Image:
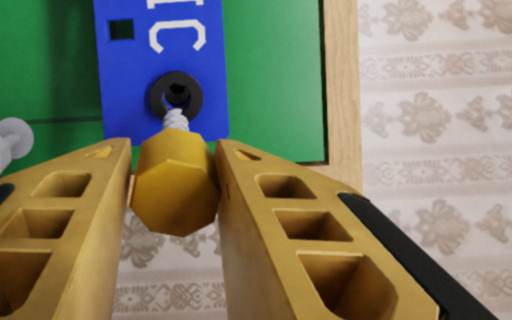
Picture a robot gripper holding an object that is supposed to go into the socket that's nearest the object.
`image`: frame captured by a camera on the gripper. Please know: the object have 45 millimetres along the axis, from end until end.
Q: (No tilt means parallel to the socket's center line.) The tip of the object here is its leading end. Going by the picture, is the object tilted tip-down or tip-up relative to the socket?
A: tip-up
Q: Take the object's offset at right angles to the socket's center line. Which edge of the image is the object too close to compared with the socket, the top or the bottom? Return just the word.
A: bottom
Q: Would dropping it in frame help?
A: No
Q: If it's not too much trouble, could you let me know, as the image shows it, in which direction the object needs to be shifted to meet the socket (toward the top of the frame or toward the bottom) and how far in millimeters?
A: Toward the top of the frame, 5.9 mm
